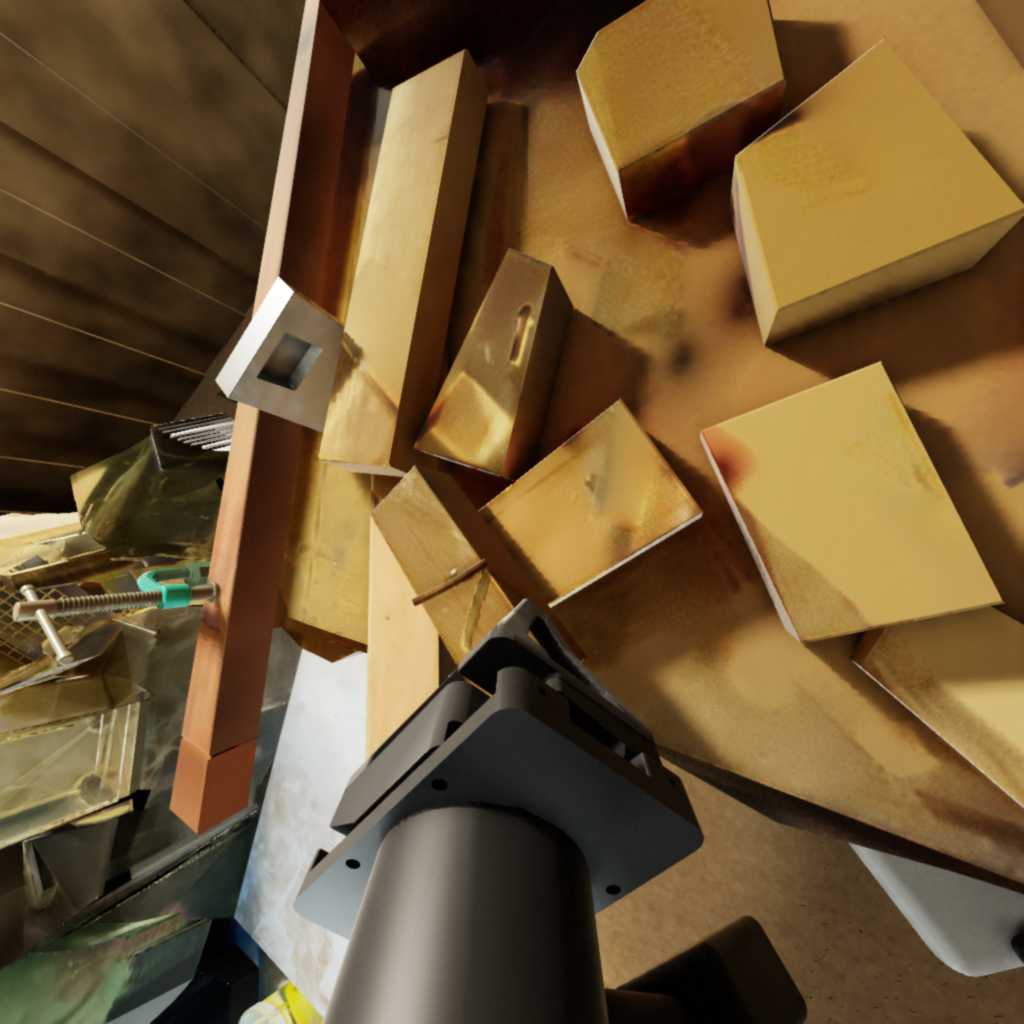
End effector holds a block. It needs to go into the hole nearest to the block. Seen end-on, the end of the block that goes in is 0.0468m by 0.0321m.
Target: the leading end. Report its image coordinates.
(411, 493)
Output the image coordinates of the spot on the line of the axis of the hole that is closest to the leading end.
(413, 501)
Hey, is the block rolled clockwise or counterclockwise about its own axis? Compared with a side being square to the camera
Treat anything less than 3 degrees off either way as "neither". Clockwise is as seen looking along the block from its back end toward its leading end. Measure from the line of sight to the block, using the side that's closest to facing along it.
counterclockwise
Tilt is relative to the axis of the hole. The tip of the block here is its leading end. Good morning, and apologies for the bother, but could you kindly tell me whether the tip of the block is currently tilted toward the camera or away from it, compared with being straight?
Away
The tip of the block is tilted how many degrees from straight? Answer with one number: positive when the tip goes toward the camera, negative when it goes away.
-2°
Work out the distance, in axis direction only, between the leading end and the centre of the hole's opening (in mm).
182
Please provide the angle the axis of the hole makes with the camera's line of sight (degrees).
34
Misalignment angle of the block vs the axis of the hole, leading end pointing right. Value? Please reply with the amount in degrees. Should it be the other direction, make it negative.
8
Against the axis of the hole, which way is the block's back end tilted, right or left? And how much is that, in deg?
8 degrees left
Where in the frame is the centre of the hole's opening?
(290, 363)
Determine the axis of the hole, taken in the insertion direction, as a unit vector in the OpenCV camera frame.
[-0.66, -0.65, 0.37]
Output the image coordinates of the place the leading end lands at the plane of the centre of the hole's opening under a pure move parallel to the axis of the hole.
(285, 352)
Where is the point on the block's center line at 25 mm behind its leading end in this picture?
(428, 521)
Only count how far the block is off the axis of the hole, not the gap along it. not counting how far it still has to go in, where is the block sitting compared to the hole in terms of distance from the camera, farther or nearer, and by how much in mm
nearer, 10 mm
